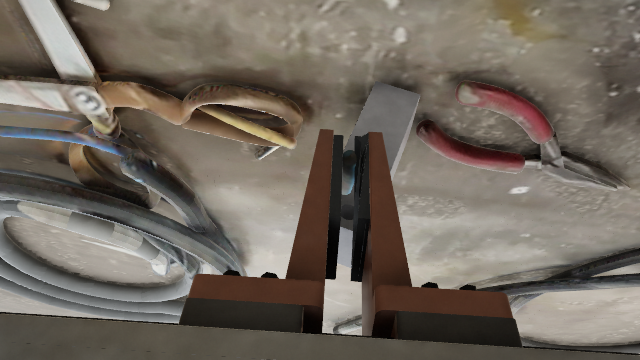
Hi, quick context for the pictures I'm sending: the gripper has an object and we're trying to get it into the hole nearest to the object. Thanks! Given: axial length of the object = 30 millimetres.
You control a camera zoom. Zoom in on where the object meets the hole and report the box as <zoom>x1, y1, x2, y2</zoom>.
<zoom>270, 110, 410, 250</zoom>
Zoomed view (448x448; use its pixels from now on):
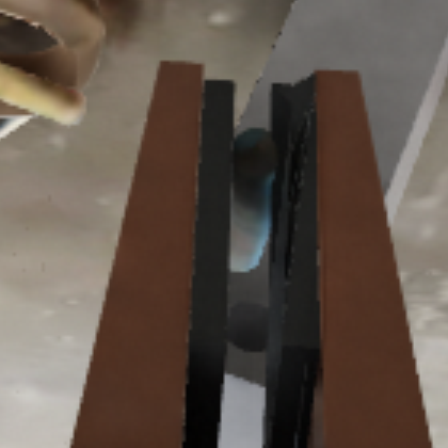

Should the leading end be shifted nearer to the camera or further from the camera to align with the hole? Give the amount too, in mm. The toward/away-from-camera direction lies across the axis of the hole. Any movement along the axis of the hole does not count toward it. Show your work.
Leading end at (239, 256), hole at (251, 327)
Gap along the axis ≈ 5.8 mm
Pushed straight in, it lands at (235, 283)
Its miss has a component of 40.7 px further from the camera
Scale that way ≈ 7.53 px/mm
Offset = 40.7 / 7.53 = 5.4 mm
Answer: 5.4 mm nearer

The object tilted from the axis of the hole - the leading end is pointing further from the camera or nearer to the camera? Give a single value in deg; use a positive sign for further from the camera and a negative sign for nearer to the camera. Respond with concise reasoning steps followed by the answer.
Leading end at (239, 256)
30 mm back along its center line: (256, 143)
If it were straight, that would be at (262, 90)
The difference has a component of 49.7 px nearer to the camera
At about 8.3 px/mm, that's 49.7 / 8.3 = 6.0 mm
Its back end leans asin(6.0 / 30) = 12° that way, so its leading end points further from the camera
Answer: 12
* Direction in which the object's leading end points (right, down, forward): [-0.01, 0.38, 0.93]
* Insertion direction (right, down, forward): [-0.03, 0.55, 0.83]
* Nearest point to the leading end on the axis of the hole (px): (255, 300)
